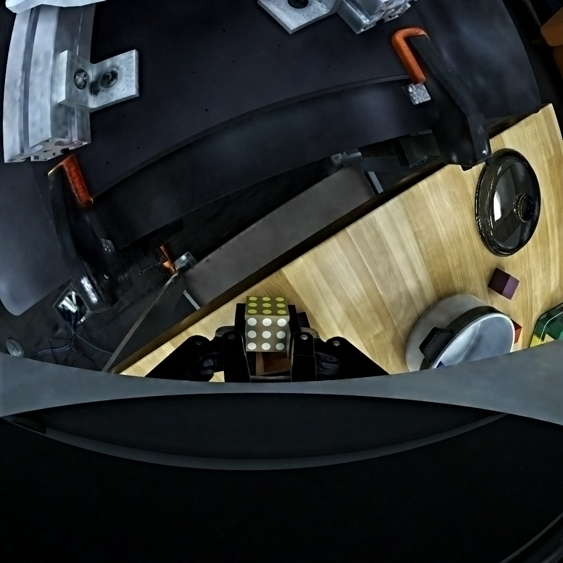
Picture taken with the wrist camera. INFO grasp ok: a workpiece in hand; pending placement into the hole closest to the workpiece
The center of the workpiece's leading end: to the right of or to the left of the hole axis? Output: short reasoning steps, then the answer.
Leading end at (265, 340), hole at (282, 354)
Gap along the axis ≈ 10.5 mm
Pushed straight in, it lands at (268, 351)
Its miss has a component of 13.1 px to the left
Scale that way ≈ 1.33 px/mm
Offset = 13.1 / 1.33 = 9.8 mm
Answer: Left
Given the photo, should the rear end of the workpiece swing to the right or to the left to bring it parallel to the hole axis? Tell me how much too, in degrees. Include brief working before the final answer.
Leading end at (265, 340)
20 mm back along its center line: (266, 317)
If it were straight, that would be at (259, 317)
The difference has a component of 6.3 px to the right
At about 1.41 px/mm, that's 6.3 / 1.41 = 4.5 mm
Its rear end leans asin(4.5 / 20) = 13° that way, so its leading end points to the left
Answer: Left, 13 degrees
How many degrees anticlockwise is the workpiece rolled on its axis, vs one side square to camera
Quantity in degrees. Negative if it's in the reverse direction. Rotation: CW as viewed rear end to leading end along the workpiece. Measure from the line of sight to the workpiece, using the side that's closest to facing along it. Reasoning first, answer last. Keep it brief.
Across its leading end, its midline runs from (245, 339) to (285, 340)
Square to the camera, that would run from (245, 339) to (285, 341)
So it's rolled about 2° anticlockwise
Answer: 2
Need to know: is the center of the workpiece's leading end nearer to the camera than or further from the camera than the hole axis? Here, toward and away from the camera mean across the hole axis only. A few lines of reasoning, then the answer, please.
Leading end at (265, 340), hole at (282, 354)
Gap along the axis ≈ 10.5 mm
Pushed straight in, it lands at (268, 351)
Its miss has a component of 5.8 px further from the camera
Scale that way ≈ 0.79 px/mm
Offset = 5.8 / 0.79 = 7.3 mm
Answer: Further
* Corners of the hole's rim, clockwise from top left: (259, 344), (301, 337), (308, 364), (259, 373)
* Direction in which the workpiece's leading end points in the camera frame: [-0.06, 0.93, 0.37]
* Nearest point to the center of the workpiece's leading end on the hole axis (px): (279, 343)
